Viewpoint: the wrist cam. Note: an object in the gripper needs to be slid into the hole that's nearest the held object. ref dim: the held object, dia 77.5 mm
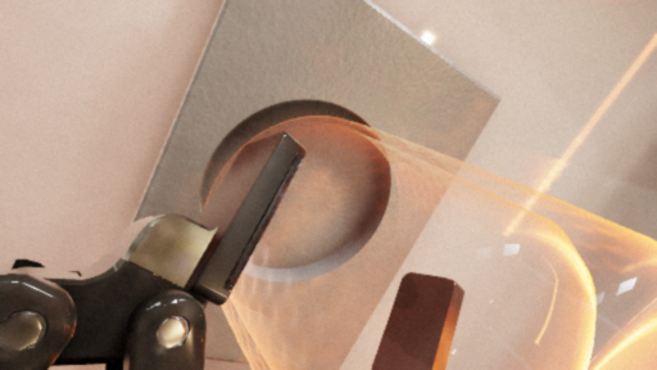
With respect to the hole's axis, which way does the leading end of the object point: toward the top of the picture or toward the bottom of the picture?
down
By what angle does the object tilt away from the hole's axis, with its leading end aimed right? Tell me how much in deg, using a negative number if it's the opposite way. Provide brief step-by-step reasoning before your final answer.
Leading end at (314, 225)
50 mm back along its center line: (399, 300)
If it were straight, that would be at (377, 324)
The difference has a component of 22.0 px right
At about 3.94 px/mm, that's 22.0 / 3.94 = 5.6 mm
Its rear end leans asin(5.6 / 50) = 6° that way, so its leading end points left
Final answer: -6
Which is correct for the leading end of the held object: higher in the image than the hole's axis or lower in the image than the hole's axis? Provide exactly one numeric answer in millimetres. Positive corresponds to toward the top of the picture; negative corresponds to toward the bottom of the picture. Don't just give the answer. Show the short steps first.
Leading end at (314, 225), hole at (303, 199)
Gap along the axis ≈ 20.2 mm
Pushed straight in, it lands at (299, 202)
Its miss has a component of 3.0 px toward the bottom of the picture
Scale that way ≈ 2.23 px/mm
Offset = 3.0 / 2.23 = 1.3 mm
Final answer: -1.3
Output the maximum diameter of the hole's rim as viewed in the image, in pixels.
198
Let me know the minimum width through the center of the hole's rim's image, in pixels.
174
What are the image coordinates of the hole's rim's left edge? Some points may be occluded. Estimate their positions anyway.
(200, 213)
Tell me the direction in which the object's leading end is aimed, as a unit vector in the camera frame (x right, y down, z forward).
[-0.43, -0.25, 0.87]
